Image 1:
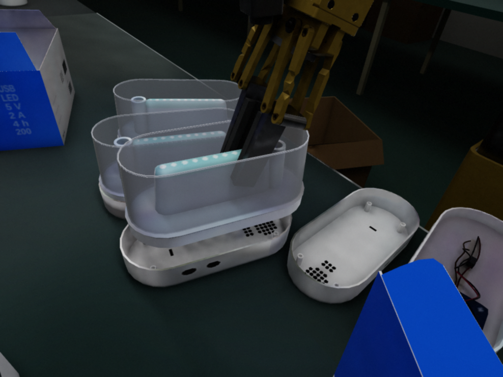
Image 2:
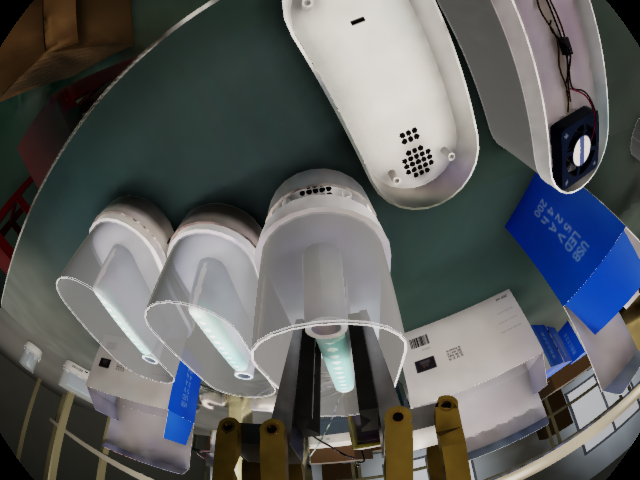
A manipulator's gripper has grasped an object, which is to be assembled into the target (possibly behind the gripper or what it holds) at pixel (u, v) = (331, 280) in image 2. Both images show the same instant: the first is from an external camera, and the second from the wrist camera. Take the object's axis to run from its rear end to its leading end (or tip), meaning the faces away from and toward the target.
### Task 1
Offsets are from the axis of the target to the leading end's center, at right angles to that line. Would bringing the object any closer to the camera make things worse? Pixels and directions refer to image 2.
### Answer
Yes
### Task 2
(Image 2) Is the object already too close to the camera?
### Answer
Yes
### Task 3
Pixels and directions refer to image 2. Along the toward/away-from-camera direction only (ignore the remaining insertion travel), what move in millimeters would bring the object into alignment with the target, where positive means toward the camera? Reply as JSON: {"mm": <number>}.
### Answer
{"mm": -9}
